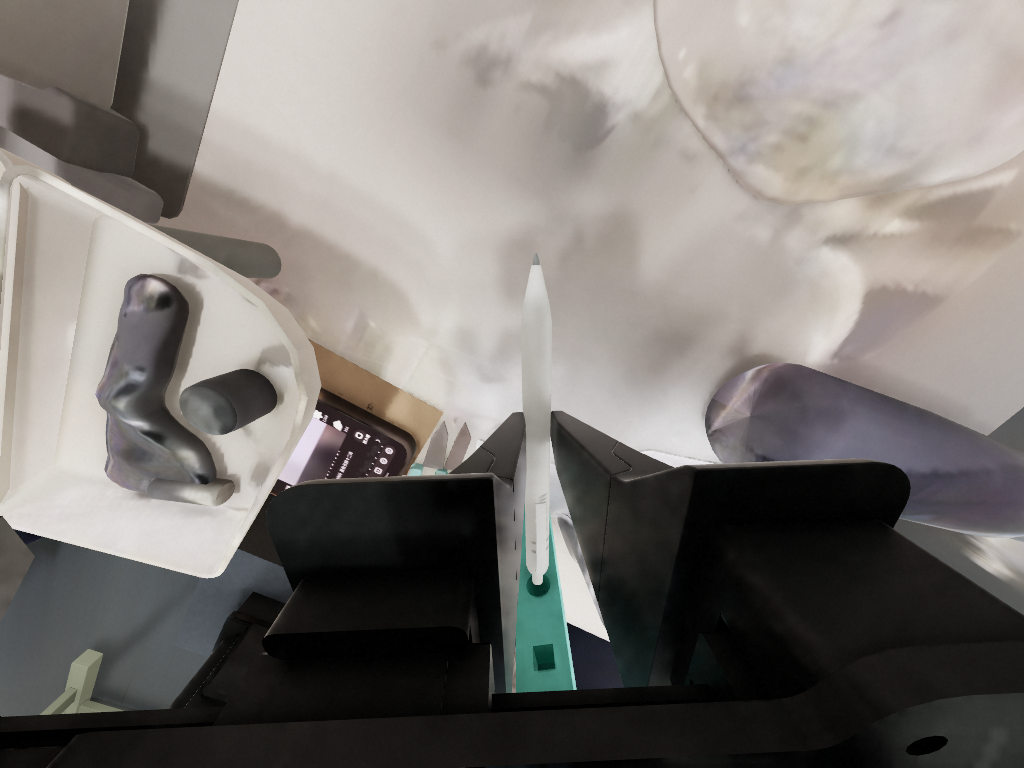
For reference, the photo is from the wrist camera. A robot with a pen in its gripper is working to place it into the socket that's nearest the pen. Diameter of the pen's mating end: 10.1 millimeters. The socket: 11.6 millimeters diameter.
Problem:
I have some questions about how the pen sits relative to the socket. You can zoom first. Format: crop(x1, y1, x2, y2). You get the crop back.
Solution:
crop(490, 500, 600, 610)
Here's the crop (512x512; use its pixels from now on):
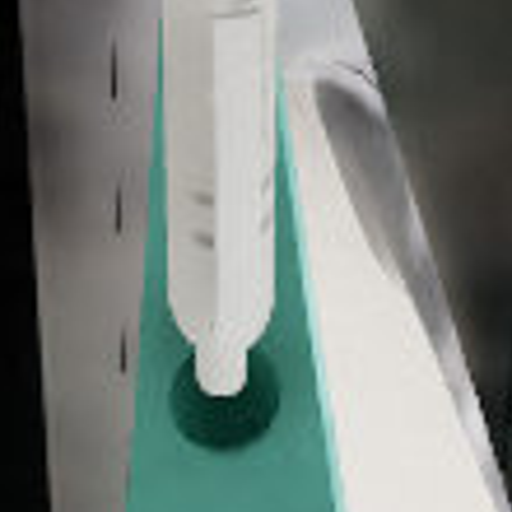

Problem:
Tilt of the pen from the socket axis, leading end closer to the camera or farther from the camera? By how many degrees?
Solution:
farther, 3°

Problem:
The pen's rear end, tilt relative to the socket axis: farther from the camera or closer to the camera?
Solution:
closer

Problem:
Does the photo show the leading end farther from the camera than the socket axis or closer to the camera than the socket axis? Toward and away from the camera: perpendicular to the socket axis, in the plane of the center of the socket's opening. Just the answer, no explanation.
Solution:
closer

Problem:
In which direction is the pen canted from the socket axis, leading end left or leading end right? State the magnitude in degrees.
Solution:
left, 10°

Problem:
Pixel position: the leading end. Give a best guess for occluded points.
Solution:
(220, 377)

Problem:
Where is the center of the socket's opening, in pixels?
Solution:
(224, 394)

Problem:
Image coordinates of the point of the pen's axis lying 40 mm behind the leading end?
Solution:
(219, 59)

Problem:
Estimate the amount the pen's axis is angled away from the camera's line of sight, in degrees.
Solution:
37°

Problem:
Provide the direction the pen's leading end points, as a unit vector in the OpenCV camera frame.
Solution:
[0.03, 0.94, 0.34]

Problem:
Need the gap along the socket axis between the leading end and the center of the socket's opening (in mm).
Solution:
5 mm

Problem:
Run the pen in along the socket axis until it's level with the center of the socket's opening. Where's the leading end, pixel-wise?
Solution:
(229, 411)
